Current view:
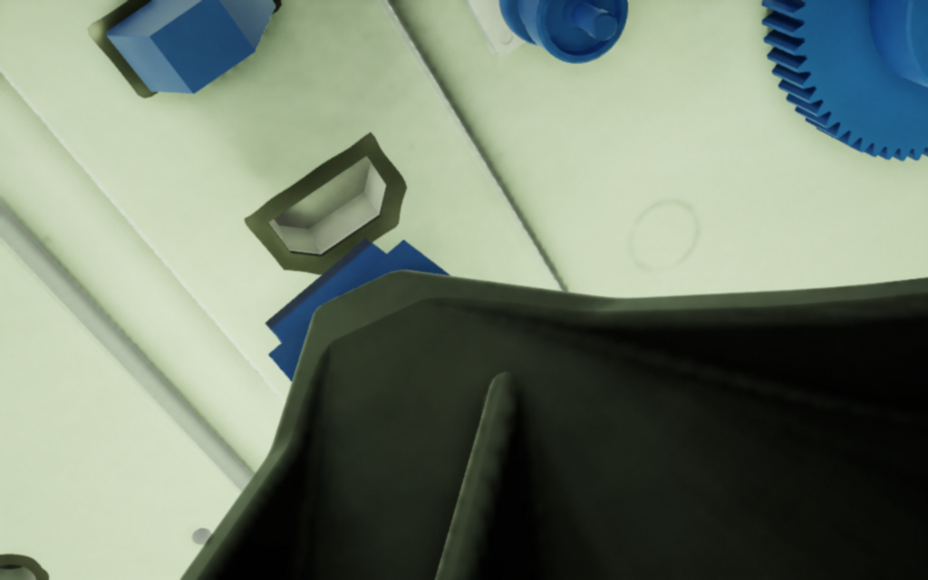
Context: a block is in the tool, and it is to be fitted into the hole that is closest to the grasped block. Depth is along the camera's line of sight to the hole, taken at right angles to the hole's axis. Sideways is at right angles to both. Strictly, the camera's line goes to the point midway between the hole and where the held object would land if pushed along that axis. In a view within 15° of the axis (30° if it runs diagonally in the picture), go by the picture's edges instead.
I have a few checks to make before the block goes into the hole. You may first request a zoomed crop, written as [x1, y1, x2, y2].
[160, 100, 460, 400]
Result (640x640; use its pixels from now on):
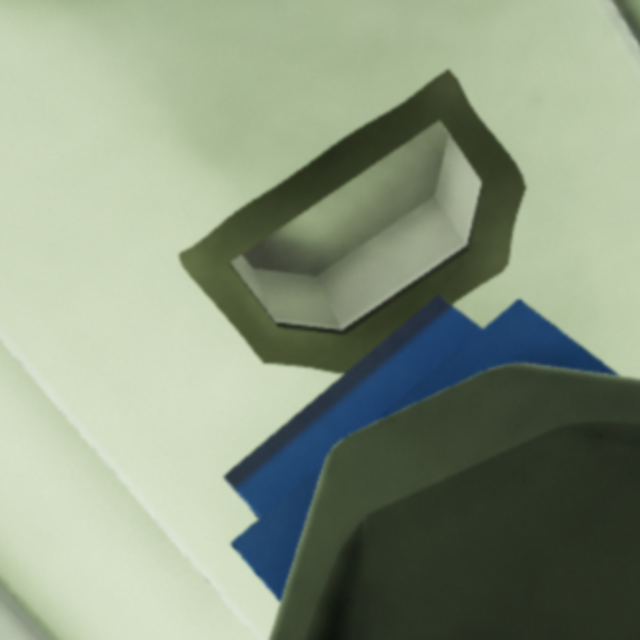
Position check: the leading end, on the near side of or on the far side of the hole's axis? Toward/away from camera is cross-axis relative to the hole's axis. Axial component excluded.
near side
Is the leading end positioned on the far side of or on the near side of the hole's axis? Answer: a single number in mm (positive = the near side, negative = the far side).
+3.4
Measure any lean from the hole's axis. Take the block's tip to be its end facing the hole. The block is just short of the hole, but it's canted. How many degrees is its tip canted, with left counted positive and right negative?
+11°
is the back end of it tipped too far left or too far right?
right
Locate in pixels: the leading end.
[368, 430]
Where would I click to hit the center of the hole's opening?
[370, 242]
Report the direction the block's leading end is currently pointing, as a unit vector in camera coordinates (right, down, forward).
[-0.46, -0.34, 0.82]
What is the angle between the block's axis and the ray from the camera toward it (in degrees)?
30 degrees
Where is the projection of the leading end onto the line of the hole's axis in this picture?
[475, 430]
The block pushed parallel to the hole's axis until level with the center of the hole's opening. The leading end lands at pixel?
[279, 239]
